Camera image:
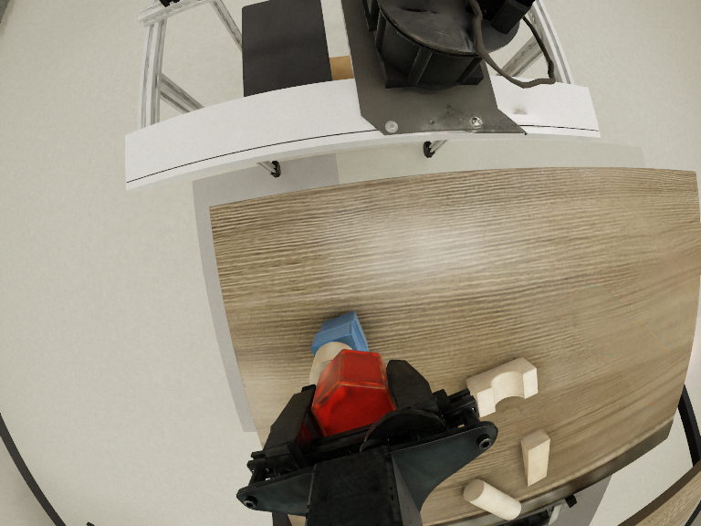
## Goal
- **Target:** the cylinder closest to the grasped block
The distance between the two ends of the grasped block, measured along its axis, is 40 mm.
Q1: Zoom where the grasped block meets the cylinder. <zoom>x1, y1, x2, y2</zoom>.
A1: <zoom>270, 300, 440, 470</zoom>
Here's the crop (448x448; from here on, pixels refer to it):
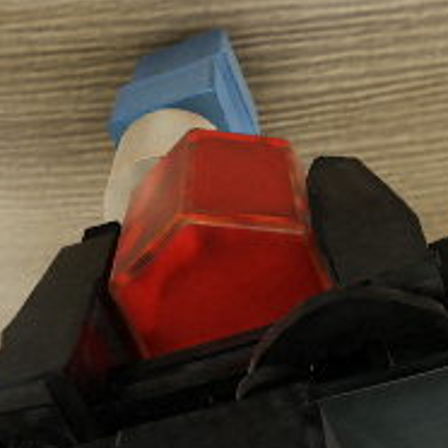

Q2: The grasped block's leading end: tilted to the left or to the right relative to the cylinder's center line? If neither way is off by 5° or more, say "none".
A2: none

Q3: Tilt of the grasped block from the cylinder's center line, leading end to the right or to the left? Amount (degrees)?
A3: 0°

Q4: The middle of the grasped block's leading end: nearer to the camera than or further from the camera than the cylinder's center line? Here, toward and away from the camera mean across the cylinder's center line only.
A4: nearer

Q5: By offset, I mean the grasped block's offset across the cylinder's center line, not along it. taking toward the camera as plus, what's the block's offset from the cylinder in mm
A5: +3.4 mm

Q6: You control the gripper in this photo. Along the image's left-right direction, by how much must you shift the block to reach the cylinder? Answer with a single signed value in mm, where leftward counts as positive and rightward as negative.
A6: +12.5 mm

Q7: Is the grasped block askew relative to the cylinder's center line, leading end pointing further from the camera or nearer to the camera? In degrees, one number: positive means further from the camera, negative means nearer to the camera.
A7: 0

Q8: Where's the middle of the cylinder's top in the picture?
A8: (166, 213)

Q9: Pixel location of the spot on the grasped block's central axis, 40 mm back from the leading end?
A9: (225, 305)

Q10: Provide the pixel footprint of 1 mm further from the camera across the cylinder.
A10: 3.9

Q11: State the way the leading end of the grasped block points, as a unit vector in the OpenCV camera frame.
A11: [0.01, -0.11, 0.99]

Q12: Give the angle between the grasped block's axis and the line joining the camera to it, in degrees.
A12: 27°

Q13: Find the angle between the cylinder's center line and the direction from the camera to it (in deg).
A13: 28°

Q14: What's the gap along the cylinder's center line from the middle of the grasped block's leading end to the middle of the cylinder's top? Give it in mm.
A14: 0.7 mm

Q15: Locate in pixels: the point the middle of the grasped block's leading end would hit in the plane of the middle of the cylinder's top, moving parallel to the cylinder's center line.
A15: (224, 203)

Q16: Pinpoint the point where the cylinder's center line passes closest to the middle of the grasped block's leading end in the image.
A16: (166, 215)

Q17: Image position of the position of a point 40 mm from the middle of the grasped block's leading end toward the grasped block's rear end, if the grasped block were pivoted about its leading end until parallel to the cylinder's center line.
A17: (226, 304)
